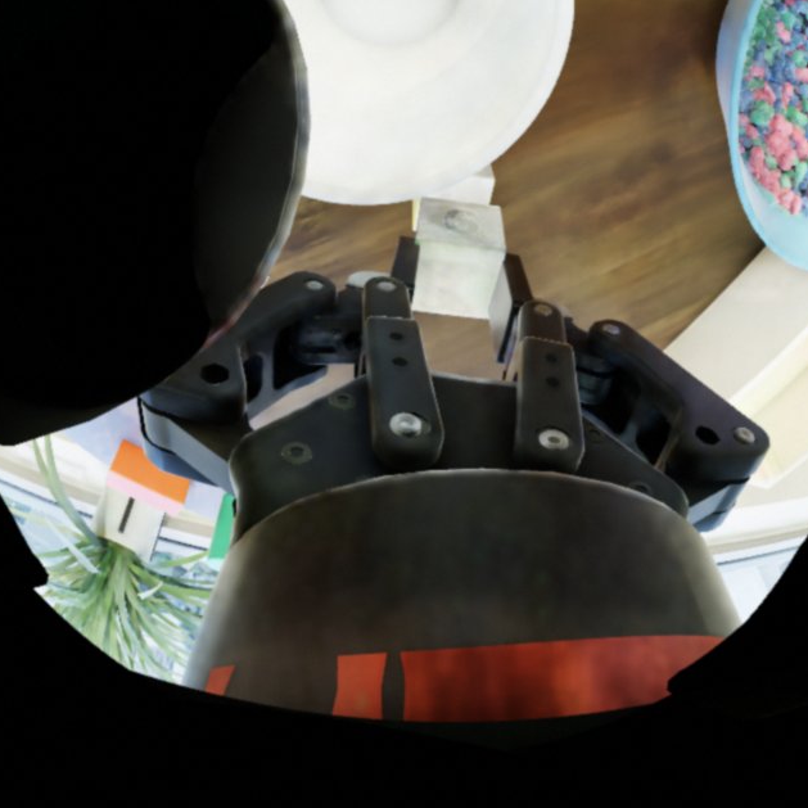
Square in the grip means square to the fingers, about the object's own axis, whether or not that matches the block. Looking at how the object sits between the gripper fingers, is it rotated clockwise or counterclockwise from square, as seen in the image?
Counterclockwise

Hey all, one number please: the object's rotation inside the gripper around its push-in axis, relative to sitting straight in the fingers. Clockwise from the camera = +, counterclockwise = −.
-3°

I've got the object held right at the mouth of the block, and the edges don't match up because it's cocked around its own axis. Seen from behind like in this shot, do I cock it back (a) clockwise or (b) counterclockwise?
a

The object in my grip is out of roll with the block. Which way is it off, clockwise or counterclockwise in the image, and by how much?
Counterclockwise, by 3°.

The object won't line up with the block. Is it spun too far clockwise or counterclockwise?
It's spun 3° too far counterclockwise.

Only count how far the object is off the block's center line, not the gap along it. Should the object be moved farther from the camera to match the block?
No

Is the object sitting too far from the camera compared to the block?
Yes

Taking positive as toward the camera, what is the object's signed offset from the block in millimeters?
-2.7 mm

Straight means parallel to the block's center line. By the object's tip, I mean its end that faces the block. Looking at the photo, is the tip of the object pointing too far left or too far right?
It's pointing too far right.

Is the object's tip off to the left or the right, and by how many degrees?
The right, 4°

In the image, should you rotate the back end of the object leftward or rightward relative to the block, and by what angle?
Rightward, 4°
